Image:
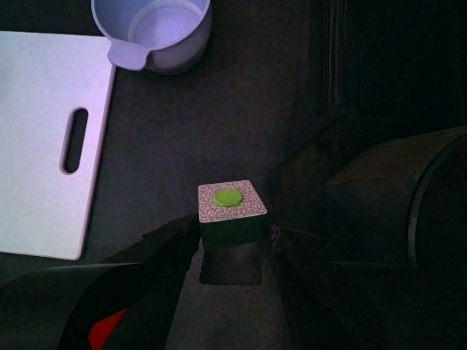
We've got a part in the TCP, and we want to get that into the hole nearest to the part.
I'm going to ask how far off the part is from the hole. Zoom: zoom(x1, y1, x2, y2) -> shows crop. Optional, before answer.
zoom(130, 160, 300, 330)
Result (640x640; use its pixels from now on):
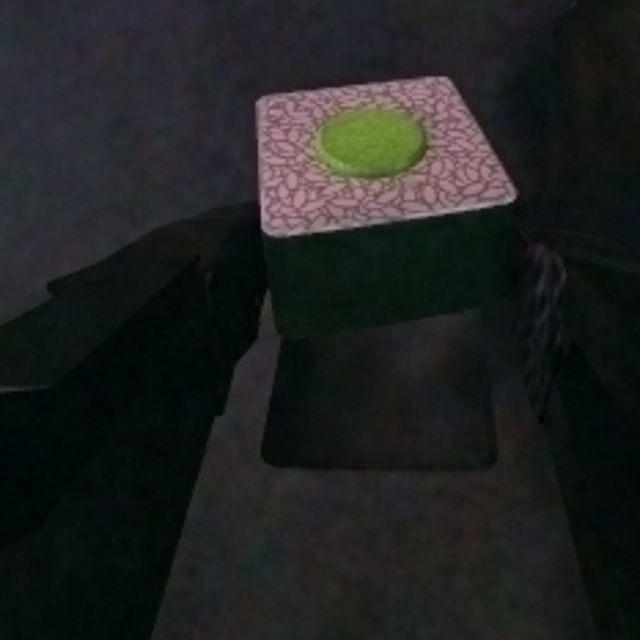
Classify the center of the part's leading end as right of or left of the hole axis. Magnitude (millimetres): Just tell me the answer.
Left, 0.3 mm
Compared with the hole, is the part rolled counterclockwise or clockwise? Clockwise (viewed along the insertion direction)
Counterclockwise
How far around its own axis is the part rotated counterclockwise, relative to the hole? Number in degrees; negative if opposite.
13
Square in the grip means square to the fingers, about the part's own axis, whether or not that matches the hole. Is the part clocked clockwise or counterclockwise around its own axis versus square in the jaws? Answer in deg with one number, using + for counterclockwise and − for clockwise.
12
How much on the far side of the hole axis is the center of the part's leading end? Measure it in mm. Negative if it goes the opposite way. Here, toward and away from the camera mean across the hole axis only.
3.3
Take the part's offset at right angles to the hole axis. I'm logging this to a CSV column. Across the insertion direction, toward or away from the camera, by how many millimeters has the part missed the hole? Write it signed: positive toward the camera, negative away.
-3.3
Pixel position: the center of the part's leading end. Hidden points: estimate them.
[375, 237]
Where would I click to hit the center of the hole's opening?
[382, 356]
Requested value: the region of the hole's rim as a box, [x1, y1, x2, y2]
[256, 272, 503, 471]
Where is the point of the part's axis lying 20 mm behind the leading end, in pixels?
[373, 147]
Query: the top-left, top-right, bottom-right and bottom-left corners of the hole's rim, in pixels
[294, 272], [475, 272], [503, 471], [256, 470]
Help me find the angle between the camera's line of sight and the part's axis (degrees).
46°
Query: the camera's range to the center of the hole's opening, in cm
13.4 cm
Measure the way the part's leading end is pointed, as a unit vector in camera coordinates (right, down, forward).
[0.01, 0.89, 0.47]
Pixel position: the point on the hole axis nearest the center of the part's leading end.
[378, 251]
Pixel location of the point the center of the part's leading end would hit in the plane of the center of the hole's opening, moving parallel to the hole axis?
[380, 341]
